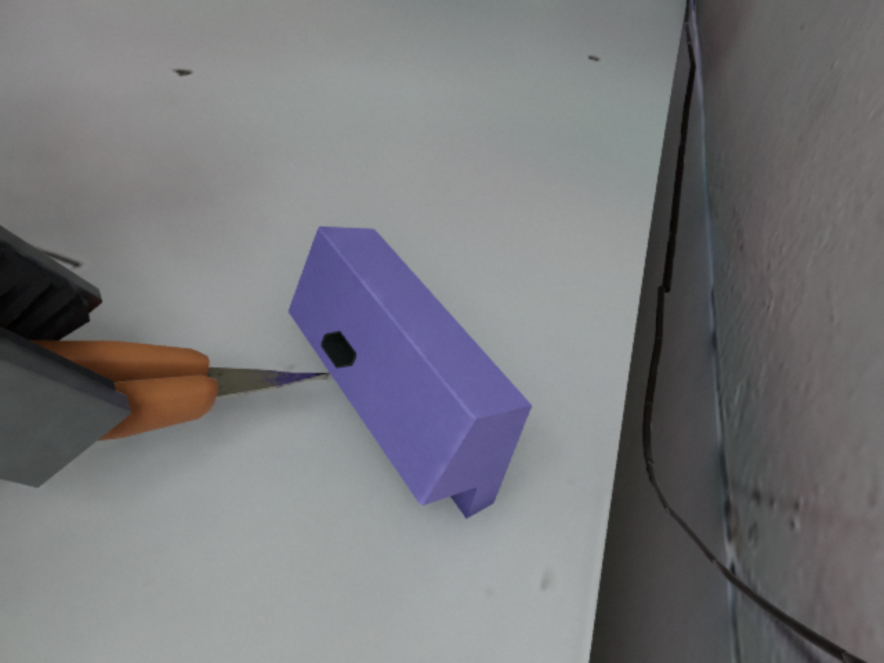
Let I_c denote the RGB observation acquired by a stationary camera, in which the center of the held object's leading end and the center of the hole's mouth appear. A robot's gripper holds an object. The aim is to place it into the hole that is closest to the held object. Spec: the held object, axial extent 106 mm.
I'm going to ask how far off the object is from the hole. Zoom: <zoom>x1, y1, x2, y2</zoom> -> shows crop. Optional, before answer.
<zoom>180, 290, 370, 480</zoom>
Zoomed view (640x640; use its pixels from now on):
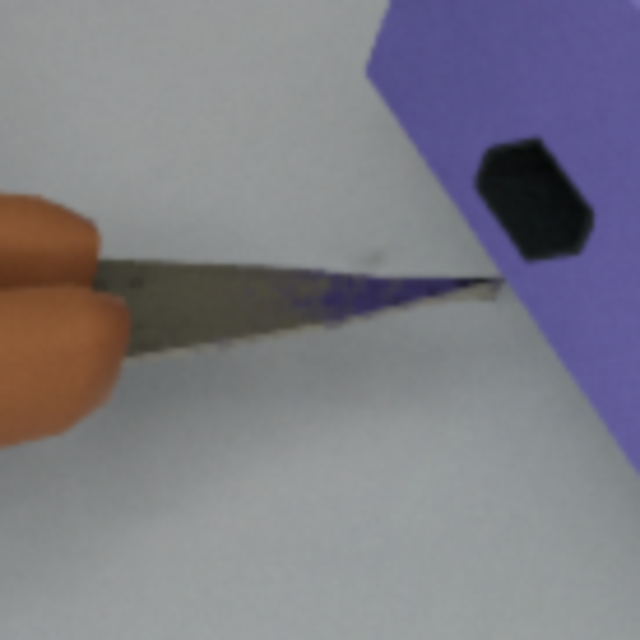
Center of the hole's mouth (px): (532, 199)
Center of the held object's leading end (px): (499, 287)
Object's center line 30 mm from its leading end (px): (44, 314)
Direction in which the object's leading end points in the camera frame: [0.78, -0.01, 0.62]
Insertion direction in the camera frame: [0.73, -0.07, 0.68]
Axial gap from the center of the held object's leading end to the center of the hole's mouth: 1.7 mm
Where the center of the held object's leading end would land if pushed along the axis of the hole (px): (520, 285)

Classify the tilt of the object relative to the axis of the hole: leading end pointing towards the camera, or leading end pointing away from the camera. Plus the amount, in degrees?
Towards, 4°

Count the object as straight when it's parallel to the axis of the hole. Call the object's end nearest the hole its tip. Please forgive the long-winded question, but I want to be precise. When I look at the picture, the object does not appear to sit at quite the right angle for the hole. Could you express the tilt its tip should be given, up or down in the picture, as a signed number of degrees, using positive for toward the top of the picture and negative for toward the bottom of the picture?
+4°

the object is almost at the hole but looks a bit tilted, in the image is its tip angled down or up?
its tip is angled down.

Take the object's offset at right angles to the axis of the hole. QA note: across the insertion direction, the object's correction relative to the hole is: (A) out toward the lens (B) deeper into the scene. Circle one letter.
A
